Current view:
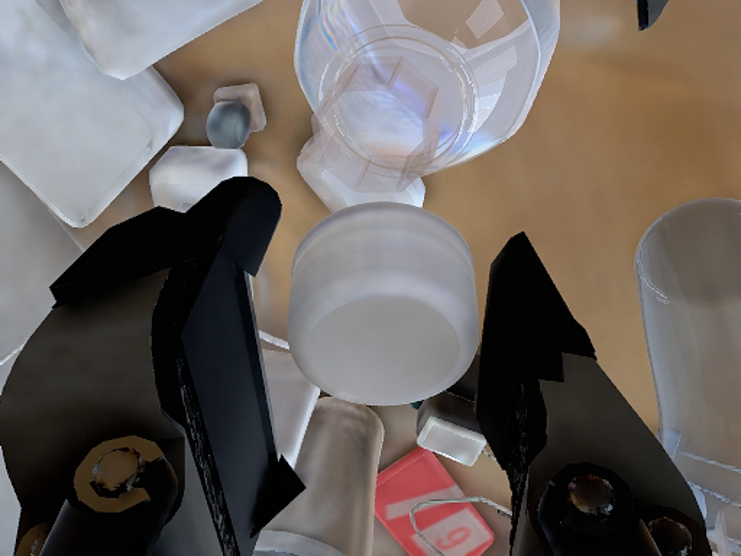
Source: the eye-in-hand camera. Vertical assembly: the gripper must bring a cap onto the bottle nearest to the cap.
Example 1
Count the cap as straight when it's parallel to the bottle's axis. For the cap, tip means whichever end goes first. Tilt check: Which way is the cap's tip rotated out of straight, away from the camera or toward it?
The tip is rotated 3° toward the camera.
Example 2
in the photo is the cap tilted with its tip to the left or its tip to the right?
left
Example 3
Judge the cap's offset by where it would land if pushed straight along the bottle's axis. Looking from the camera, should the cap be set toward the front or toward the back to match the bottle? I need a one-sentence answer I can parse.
It should be set toward the front.
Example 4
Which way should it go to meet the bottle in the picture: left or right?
Left
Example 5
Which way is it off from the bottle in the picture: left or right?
Right
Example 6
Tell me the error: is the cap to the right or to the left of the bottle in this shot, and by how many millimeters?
To the right, 10.1 millimeters
